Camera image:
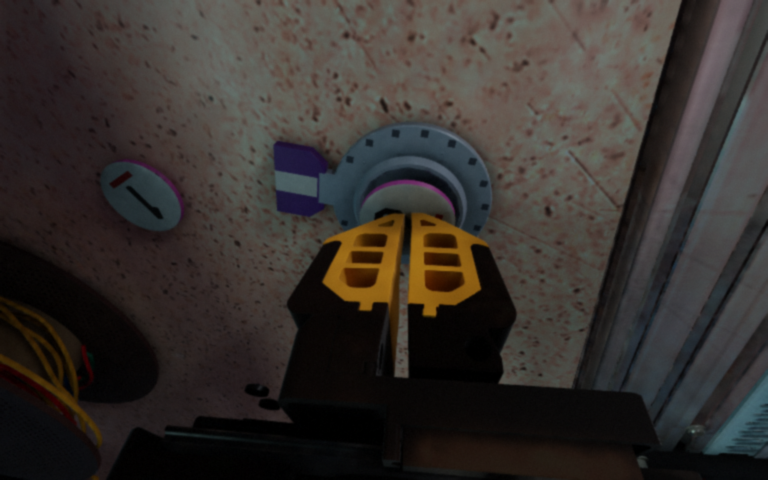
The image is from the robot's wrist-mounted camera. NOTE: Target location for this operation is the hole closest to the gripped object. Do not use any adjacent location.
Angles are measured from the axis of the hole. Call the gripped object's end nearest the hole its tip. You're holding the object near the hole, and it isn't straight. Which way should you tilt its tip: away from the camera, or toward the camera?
away

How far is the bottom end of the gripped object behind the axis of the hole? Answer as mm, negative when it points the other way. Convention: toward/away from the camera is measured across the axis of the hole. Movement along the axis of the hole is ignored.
-0.5
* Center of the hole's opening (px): [408, 213]
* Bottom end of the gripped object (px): [407, 217]
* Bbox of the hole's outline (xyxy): [360, 169, 458, 251]
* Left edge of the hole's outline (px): [360, 208]
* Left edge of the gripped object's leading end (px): [360, 213]
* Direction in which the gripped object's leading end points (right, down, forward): [0.10, -0.72, 0.69]
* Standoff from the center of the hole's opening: 3.9 mm
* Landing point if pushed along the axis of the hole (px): [407, 212]
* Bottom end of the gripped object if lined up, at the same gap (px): [407, 218]
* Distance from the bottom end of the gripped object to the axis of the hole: 0.6 mm
